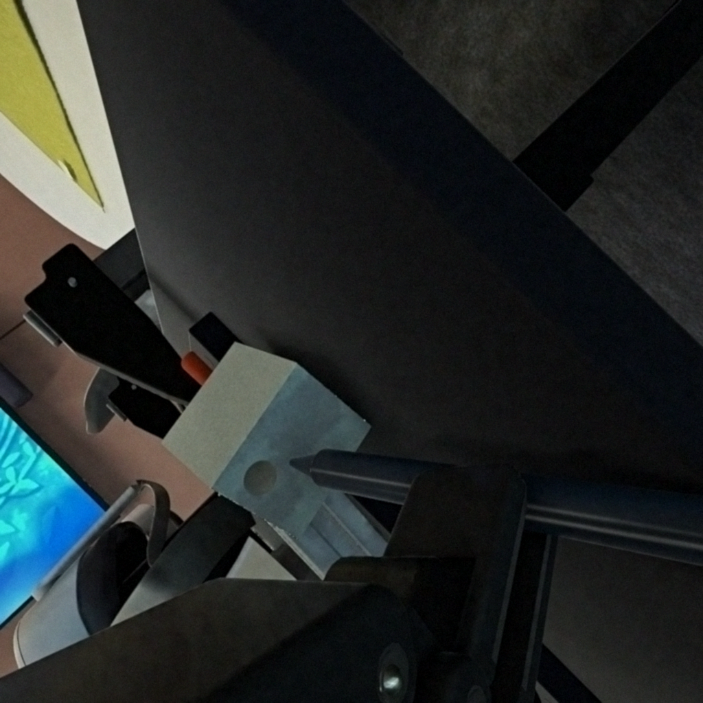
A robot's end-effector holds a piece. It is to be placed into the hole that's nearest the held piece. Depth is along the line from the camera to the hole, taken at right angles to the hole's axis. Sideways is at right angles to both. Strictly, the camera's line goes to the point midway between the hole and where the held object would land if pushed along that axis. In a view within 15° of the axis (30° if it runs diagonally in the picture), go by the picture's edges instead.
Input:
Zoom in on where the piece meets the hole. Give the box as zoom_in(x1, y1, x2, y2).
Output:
zoom_in(180, 360, 380, 560)
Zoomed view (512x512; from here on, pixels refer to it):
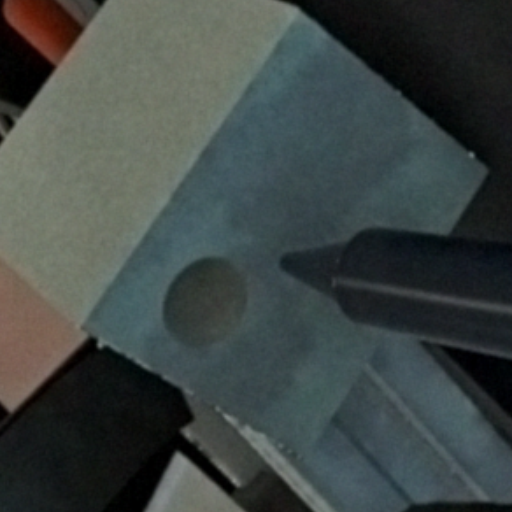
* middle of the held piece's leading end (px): (284, 262)
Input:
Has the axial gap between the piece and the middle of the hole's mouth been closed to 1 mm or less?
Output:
no
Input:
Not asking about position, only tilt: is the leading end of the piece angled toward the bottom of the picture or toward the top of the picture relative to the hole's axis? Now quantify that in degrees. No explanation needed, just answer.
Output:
13 deg down
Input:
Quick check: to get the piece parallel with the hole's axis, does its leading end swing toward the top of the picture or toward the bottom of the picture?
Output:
up
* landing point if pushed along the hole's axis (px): (221, 222)
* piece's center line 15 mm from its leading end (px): (376, 277)
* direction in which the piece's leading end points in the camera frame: [-0.69, 0.04, 0.73]
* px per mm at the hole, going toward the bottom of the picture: 9.0
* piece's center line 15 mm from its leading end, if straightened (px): (359, 309)
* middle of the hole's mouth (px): (206, 302)
